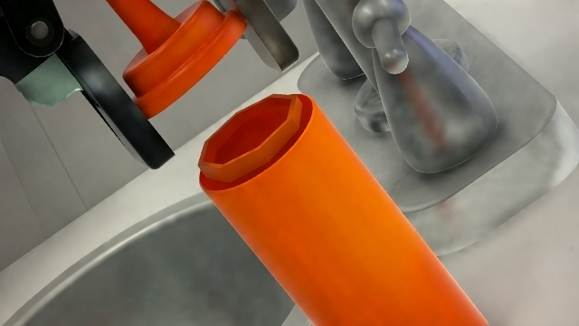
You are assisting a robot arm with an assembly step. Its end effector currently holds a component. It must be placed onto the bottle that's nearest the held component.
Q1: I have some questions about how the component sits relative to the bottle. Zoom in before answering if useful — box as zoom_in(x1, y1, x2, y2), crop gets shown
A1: zoom_in(60, 0, 370, 310)
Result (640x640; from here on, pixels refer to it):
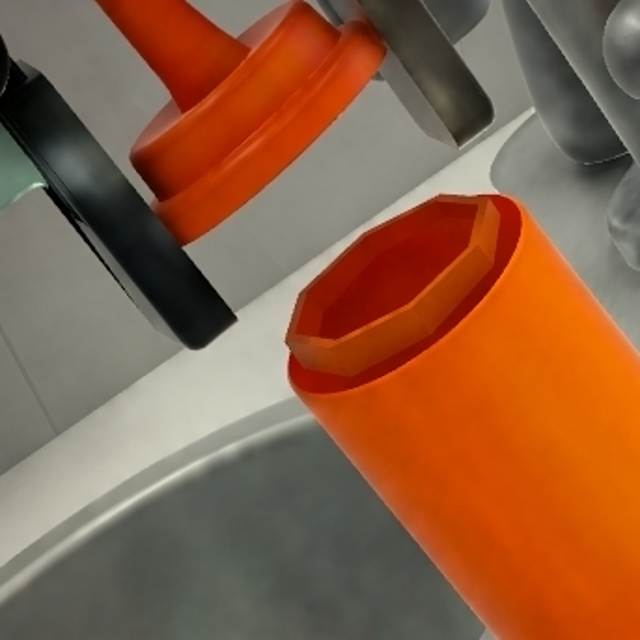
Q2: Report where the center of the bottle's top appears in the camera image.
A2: (385,270)
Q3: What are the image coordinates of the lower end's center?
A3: (281,151)
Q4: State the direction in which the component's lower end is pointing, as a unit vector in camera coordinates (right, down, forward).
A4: [0.65, 0.74, 0.19]
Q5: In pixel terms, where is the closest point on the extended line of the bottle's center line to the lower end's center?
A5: (300,148)
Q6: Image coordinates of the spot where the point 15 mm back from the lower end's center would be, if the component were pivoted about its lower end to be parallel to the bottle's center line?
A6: (210,51)
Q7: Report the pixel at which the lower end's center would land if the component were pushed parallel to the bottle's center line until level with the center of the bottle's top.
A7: (366,271)
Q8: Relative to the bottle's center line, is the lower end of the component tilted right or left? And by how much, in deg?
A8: 6° right
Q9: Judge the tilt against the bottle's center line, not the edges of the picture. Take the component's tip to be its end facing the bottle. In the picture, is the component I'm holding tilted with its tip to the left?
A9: No
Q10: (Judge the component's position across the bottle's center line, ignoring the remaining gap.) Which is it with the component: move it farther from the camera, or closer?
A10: Move it closer to the camera, 3.3 mm.
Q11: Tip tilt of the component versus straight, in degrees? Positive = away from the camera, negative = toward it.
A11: -11°
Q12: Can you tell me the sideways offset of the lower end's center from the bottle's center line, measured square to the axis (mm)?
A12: 3.8
